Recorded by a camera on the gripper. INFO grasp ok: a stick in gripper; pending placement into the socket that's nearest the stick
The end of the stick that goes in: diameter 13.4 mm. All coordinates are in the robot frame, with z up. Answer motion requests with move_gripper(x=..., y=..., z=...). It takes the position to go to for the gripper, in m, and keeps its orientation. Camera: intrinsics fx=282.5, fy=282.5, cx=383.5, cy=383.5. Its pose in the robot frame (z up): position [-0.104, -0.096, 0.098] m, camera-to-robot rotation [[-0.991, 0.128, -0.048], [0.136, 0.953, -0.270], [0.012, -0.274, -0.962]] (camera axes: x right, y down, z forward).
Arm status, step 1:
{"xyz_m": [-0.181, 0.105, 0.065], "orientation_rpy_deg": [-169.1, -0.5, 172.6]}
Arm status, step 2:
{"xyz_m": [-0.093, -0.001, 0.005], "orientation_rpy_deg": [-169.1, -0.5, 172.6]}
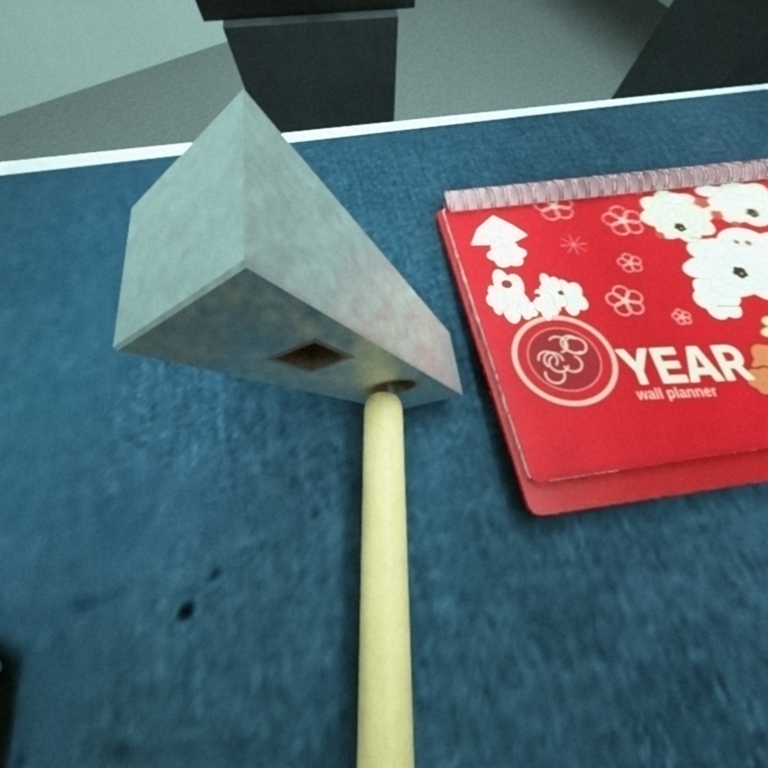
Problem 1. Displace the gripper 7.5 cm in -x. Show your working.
Now at [-0.093, -0.001, 0.005]
Move by [-0.075, 0.000, 0.000]
x: -0.093 - 0.075 = -0.168
y: -0.001 + 0.000 = -0.001
z: 0.005 + 0.000 = 0.005
=> move_gripper(x=-0.168, y=-0.001, z=0.005)
